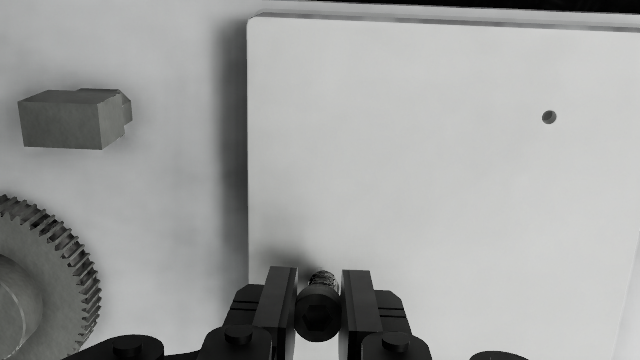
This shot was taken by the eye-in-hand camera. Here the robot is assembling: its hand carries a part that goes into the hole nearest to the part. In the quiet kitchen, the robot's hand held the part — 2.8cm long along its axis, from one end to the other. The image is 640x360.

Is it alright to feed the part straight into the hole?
Not yet. Tilt the part's back end 12° farther from the camera, pivoting on its leading end. Move the part 2 mm farther from the camera. Then guide it straight in.
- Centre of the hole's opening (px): (323, 288)
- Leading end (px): (323, 283)
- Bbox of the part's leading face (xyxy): [309, 270, 337, 297]
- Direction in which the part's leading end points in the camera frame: [0.06, -0.13, 0.99]
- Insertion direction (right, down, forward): [0.09, -0.33, 0.94]
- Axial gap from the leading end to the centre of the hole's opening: 1 mm
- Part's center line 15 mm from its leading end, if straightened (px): (318, 312)
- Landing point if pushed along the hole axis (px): (323, 281)
